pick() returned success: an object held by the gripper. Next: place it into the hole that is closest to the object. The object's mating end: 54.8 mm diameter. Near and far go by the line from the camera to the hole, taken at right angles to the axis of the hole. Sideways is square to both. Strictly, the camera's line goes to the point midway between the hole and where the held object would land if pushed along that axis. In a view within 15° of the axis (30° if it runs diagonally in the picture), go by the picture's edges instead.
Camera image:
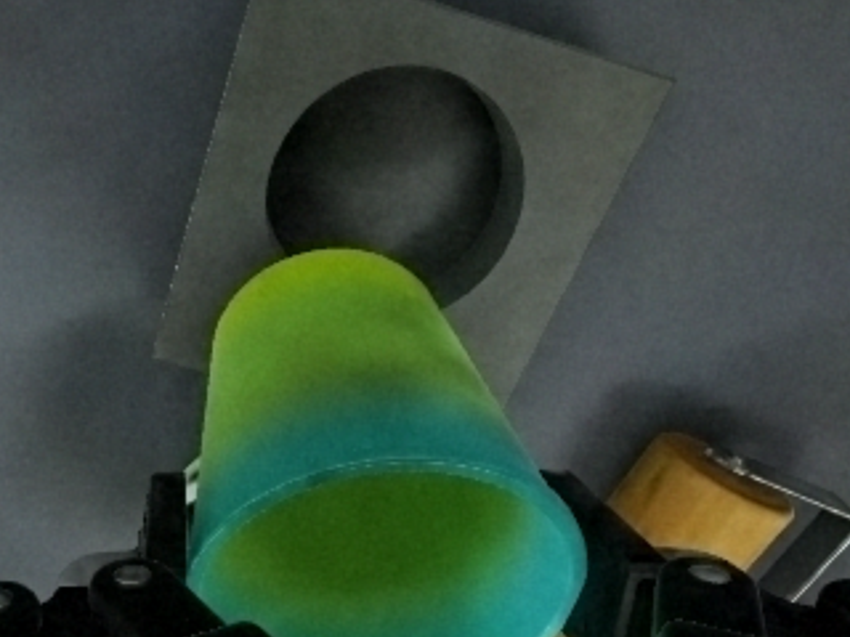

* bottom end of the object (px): (324, 344)
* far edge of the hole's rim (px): (427, 315)
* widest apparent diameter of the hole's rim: 271 px
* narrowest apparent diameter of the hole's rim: 245 px
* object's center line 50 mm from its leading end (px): (356, 498)
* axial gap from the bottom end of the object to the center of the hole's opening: 7.1 mm
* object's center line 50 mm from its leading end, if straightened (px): (344, 450)
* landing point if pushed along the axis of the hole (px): (322, 333)
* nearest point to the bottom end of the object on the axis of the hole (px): (397, 211)

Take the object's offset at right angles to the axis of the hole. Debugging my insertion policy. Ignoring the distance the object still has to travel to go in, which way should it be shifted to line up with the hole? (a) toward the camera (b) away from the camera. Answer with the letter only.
a

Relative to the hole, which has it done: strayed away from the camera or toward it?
away

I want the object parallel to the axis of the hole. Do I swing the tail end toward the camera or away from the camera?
toward

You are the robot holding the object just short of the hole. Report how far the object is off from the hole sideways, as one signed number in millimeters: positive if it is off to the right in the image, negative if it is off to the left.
-23.8 mm

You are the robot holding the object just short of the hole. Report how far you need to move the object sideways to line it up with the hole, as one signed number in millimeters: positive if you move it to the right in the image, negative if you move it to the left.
+23.8 mm
